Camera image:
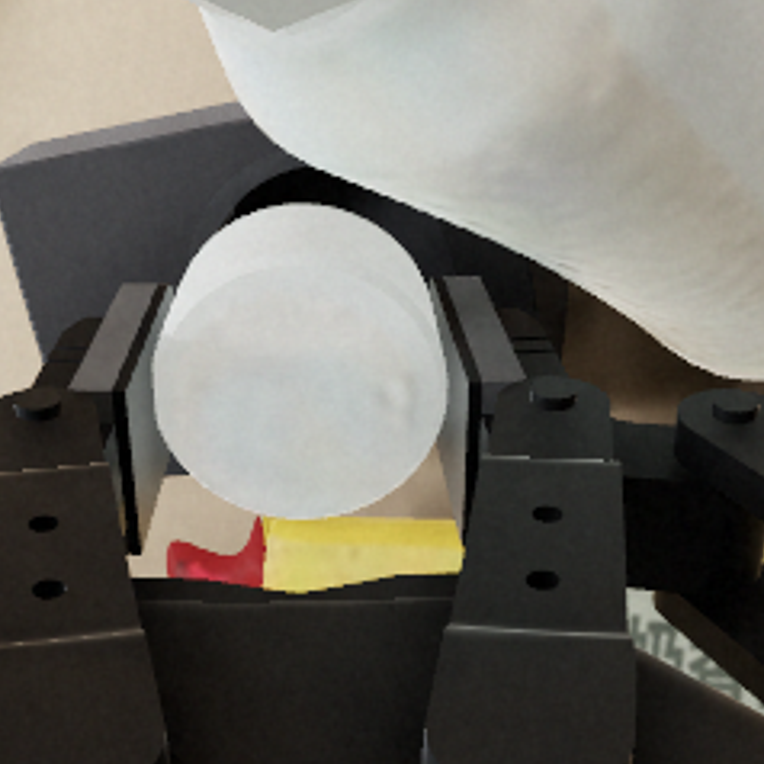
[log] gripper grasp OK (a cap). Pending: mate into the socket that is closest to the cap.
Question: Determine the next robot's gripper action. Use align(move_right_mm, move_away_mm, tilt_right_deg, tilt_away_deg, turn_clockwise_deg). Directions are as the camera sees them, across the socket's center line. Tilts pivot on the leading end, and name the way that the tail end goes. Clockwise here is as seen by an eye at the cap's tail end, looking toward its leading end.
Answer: align(1.9, -2.6, -6, 2, 0)

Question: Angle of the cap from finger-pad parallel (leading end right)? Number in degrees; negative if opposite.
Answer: 2

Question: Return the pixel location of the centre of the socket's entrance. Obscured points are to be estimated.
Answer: (330,286)

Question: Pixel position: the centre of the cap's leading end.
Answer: (303,324)

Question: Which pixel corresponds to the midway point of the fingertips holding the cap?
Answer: (301,361)

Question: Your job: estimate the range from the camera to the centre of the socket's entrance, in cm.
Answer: 17.1 cm

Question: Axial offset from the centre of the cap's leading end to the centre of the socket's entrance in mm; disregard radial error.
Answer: 11.5 mm

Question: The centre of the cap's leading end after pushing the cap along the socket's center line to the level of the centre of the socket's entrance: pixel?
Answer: (313,297)
